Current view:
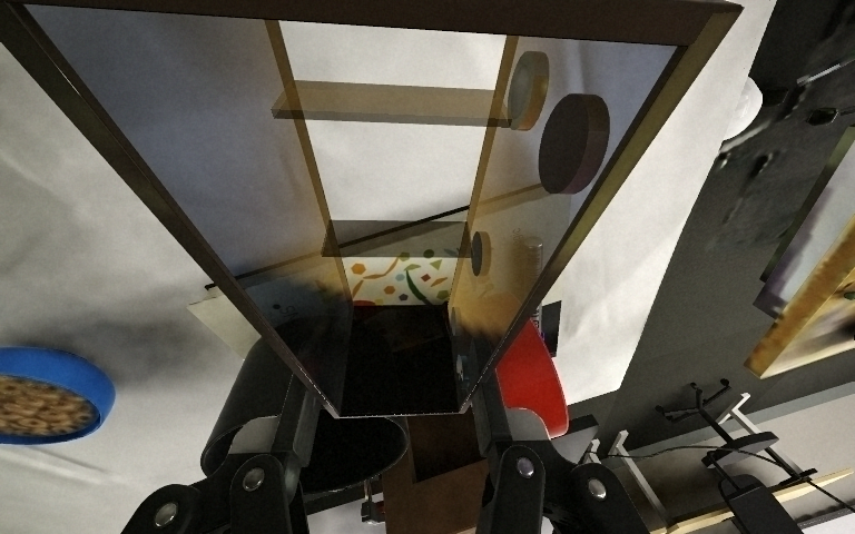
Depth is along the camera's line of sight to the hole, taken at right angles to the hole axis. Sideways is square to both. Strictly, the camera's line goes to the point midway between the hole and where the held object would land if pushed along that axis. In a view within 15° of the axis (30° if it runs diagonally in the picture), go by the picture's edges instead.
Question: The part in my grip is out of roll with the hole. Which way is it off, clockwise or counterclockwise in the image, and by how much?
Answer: Clockwise, by 11°.
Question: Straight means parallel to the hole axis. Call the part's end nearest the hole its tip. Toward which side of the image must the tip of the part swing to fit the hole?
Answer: Right
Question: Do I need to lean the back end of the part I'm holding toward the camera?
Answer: No.
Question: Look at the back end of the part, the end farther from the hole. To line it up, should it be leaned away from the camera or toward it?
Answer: Away
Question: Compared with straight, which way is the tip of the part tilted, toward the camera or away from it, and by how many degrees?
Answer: Away from the camera, 18°
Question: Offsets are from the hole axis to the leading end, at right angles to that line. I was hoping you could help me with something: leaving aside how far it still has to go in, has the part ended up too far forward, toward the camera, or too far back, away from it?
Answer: forward
